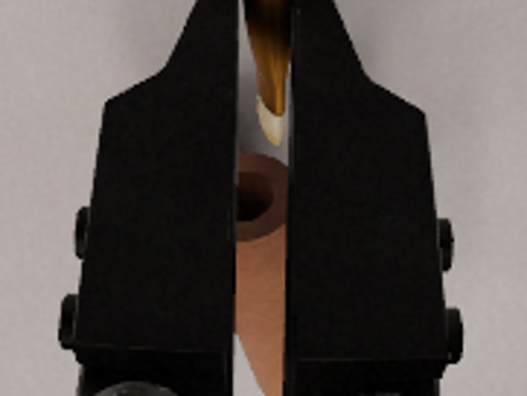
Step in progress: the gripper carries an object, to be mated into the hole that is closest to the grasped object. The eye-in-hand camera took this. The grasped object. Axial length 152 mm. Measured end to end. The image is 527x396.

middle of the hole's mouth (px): (243, 196)
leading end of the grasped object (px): (272, 139)
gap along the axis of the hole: 2 mm
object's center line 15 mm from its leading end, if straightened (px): (254, 68)
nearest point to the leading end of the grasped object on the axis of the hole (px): (239, 185)
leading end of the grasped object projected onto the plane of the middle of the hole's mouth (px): (274, 149)
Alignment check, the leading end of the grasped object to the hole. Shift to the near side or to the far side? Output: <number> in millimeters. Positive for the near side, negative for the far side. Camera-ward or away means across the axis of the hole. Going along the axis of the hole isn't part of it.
7
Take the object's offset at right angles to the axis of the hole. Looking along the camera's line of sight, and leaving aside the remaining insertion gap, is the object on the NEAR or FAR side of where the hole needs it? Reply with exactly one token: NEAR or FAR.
FAR
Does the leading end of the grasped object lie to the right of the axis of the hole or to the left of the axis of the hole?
right
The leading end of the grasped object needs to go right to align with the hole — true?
no
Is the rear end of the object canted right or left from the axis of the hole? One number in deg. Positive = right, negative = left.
8
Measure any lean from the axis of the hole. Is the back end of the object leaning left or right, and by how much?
Right, 8°
